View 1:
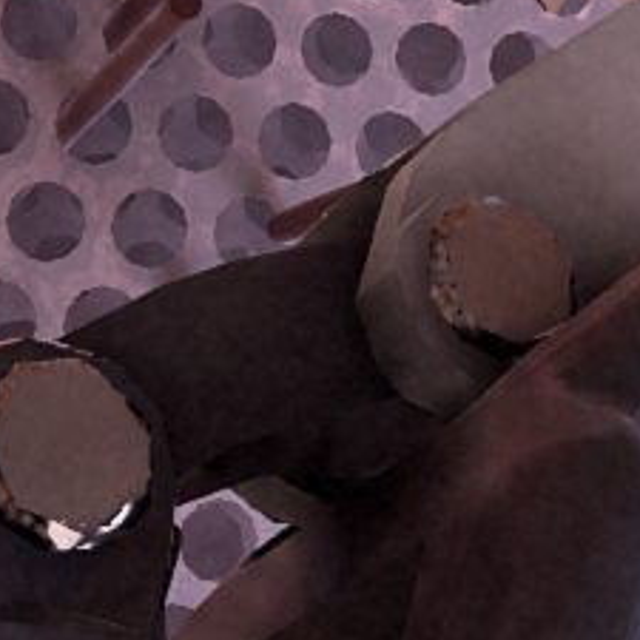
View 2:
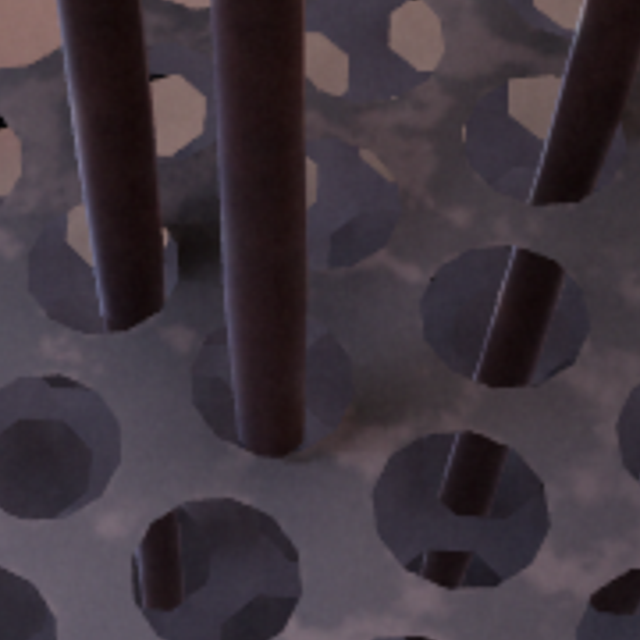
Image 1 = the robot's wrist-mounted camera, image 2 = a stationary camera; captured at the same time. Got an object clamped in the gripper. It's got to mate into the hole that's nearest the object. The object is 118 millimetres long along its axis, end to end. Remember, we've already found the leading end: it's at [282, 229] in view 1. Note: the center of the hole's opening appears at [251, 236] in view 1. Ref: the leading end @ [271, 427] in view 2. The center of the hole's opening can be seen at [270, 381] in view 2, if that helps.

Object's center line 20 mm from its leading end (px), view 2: [268, 224]
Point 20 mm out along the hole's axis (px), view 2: [263, 161]
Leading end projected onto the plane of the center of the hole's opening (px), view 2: [271, 436]
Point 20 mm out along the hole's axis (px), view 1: [313, 211]
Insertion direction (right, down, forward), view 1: [-0.29, 0.26, 0.92]
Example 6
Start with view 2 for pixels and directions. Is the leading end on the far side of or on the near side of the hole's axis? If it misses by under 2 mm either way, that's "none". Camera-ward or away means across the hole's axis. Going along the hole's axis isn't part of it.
Near side
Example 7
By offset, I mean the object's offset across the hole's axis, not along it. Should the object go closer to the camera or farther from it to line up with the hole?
Farther
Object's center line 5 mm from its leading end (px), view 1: [298, 222]
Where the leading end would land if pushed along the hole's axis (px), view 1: [278, 230]
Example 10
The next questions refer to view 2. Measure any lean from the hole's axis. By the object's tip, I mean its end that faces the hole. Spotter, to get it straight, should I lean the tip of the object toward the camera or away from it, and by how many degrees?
Toward the camera, 2°
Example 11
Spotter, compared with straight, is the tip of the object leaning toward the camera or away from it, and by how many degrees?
Away from the camera, 2°
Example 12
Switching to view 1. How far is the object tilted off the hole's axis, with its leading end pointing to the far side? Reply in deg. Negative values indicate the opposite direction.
-2
